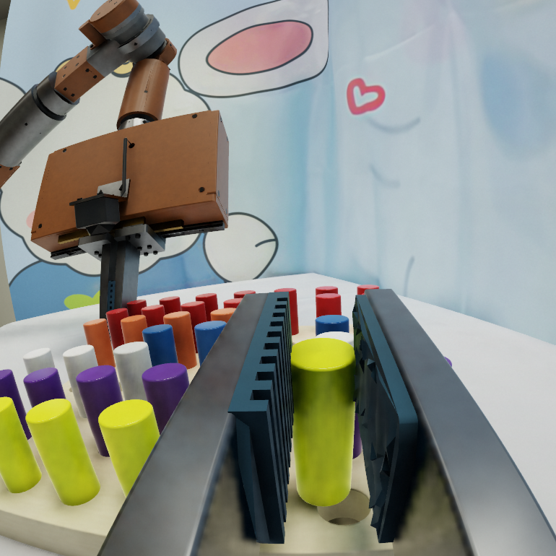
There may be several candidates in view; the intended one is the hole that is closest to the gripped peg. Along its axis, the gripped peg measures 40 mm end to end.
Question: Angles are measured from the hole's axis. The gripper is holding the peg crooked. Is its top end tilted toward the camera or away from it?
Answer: toward
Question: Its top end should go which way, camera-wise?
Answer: Away from the camera.
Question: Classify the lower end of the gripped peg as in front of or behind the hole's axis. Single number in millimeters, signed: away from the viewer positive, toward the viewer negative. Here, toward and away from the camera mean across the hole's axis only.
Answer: 5
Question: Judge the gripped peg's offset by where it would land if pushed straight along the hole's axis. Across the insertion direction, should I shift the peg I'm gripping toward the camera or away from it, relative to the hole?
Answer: I should shift it toward the camera.
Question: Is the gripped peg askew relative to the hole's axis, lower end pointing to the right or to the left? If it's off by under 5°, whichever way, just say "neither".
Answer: neither
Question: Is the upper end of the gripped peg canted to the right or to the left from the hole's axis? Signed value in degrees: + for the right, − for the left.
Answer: 1
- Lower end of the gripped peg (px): x=323, y=486
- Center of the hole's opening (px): x=344, y=505
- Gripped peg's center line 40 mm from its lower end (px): x=321, y=352
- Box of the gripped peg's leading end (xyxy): [296, 468, 350, 507]
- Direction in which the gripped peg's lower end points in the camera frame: [0.06, 0.88, 0.46]
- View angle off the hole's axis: 46°
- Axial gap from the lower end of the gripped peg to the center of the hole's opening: 2 mm
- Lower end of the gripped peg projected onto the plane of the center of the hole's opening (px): x=323, y=493
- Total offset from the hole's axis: 7 mm
